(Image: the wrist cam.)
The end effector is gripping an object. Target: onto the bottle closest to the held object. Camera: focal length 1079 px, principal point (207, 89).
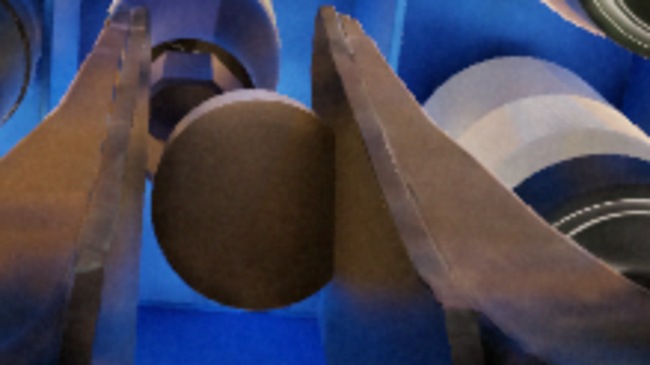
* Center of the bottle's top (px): (185, 136)
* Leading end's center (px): (251, 183)
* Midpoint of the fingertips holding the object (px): (253, 3)
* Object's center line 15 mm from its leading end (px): (256, 202)
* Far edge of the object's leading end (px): (252, 277)
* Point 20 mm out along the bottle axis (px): (182, 182)
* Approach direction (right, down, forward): [0.00, -0.30, 0.95]
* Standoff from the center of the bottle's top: 23.7 mm
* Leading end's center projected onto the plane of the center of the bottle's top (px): (245, 128)
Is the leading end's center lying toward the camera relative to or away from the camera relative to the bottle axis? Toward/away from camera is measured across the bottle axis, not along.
Toward
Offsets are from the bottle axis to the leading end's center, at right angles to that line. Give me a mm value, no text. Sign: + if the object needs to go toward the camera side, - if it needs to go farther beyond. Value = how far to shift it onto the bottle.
-1.2
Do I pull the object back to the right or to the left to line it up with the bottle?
left
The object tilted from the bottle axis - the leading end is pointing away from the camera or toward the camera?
Away
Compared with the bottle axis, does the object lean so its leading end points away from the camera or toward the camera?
Away
